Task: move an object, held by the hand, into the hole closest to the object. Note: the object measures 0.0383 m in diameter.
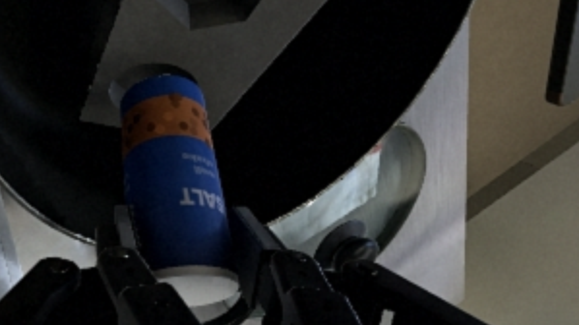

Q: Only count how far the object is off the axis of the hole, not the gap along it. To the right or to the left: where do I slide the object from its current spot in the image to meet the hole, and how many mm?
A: To the left, 3.6 mm
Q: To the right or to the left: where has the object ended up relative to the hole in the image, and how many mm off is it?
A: To the right, 3.6 mm
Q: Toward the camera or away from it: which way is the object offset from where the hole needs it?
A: Toward
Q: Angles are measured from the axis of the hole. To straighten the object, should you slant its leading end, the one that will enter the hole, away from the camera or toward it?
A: toward
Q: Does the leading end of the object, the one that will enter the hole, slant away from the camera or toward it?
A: away
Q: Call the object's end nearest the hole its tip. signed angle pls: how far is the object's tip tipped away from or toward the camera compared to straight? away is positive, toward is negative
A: +5°
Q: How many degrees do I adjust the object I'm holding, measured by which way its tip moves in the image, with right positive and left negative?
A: 4°
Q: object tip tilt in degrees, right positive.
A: -4
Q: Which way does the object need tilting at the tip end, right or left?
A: Right
